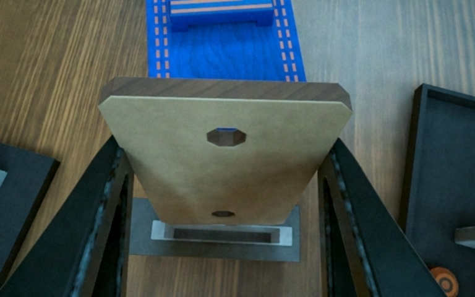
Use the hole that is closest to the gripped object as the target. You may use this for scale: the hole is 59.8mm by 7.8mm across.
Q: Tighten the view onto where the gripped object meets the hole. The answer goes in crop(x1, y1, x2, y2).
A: crop(120, 67, 350, 297)
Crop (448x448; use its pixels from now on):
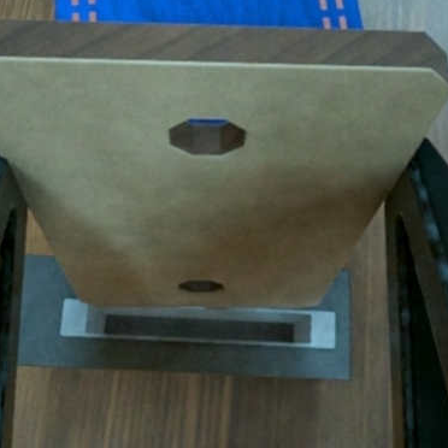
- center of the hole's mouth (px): (199, 323)
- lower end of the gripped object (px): (200, 296)
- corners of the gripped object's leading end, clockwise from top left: (94, 283), (305, 285), (306, 309), (92, 306)
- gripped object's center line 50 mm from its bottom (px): (203, 219)
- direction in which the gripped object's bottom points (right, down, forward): [-0.05, 0.46, 0.88]
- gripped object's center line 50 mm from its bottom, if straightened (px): (200, 264)
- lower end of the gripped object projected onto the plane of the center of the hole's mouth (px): (200, 301)
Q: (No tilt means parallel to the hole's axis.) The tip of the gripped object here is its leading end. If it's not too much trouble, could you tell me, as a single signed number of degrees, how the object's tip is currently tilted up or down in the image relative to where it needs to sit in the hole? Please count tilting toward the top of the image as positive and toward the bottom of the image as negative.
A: -9.7°
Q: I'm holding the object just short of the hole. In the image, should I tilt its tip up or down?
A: Up
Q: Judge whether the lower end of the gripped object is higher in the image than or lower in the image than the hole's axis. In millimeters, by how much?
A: higher, 6 mm
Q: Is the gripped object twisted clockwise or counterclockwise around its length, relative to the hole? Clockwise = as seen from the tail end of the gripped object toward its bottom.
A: counterclockwise
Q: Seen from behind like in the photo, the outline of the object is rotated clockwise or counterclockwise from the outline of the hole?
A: counterclockwise
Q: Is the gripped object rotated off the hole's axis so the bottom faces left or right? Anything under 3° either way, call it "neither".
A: neither
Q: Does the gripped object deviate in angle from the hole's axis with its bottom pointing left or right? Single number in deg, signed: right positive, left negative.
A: -0.5
